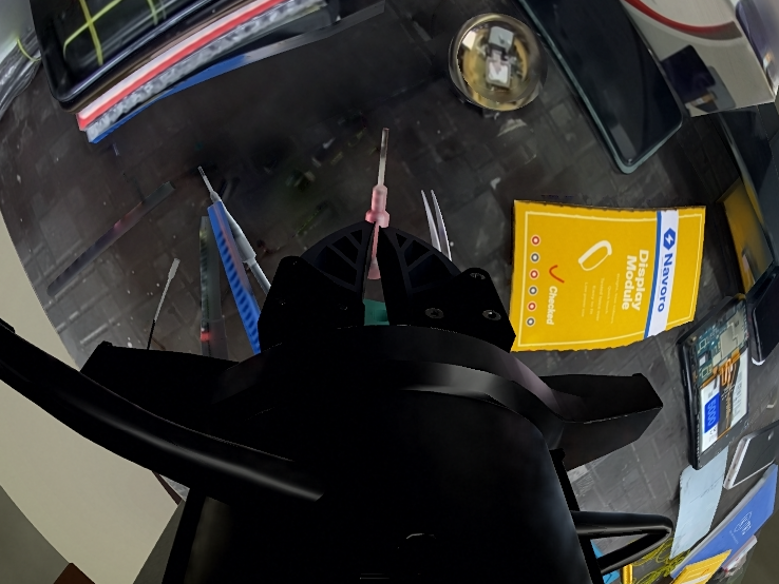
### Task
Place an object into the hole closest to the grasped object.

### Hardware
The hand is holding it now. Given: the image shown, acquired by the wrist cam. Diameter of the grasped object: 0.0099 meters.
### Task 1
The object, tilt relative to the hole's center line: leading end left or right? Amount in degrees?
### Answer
Left, 1.4 degrees
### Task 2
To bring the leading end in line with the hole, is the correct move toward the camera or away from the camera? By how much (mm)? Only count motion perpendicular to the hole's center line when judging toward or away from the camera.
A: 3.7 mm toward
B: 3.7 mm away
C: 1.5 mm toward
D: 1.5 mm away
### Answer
B
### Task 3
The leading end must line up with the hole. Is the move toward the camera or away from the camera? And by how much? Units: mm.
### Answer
Away, 3.7 mm
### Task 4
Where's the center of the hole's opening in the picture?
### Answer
[381, 315]
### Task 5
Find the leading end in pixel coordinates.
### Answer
[372, 273]
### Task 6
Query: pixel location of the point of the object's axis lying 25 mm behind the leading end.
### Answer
[376, 222]
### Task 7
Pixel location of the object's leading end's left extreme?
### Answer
[361, 272]
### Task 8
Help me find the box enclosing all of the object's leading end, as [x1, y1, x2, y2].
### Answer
[361, 268, 383, 279]
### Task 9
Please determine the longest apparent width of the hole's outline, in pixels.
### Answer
23 px
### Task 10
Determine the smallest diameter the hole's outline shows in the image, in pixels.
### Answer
12 px
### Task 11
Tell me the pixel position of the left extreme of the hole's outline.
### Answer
[370, 314]
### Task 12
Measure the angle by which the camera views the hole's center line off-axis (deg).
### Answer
56.2 degrees
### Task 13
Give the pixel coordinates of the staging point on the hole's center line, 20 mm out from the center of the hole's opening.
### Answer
[384, 279]
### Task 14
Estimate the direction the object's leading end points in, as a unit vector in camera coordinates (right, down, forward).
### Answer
[-0.09, 0.95, 0.29]
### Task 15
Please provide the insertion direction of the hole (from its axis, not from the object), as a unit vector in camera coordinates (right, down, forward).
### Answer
[-0.07, 0.96, 0.28]
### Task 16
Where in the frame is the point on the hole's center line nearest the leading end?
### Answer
[384, 271]
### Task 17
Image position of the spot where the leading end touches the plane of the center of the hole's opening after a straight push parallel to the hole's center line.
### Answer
[369, 318]
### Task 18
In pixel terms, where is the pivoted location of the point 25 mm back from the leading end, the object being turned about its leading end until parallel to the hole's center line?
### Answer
[375, 222]
